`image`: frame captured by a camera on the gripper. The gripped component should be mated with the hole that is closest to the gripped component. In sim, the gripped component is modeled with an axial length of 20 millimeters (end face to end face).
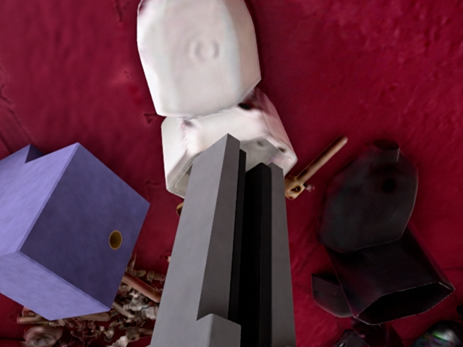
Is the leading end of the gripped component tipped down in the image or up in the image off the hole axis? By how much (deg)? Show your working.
Leading end at [179, 212]
10 mm back along its center line: [204, 197]
If it were straight, that would be at [208, 204]
The difference has a component of 7.2 px up in the image
At about 3.86 px/mm, that's 7.2 / 3.86 = 1.9 mm
Its tail end leans asin(1.9 / 10) = 11° that way, so its leading end points down in the image
=> Down, 11°
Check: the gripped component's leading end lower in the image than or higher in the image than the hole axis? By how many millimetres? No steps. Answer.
Higher, 2.9 mm
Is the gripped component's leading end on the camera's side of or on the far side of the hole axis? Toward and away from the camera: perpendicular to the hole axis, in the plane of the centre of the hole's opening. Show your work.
Leading end at [179, 212], hole at [115, 239]
Gap along the axis ≈ 19.1 mm
Pushed straight in, it lands at [129, 225]
Its miss has a component of 16.0 px away from the camera
Scale that way ≈ 2.71 px/mm
Offset = 16.0 / 2.71 = 5.9 mm
=> Far side
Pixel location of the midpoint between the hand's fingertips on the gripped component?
[238, 167]
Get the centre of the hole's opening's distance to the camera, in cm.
14.5 cm
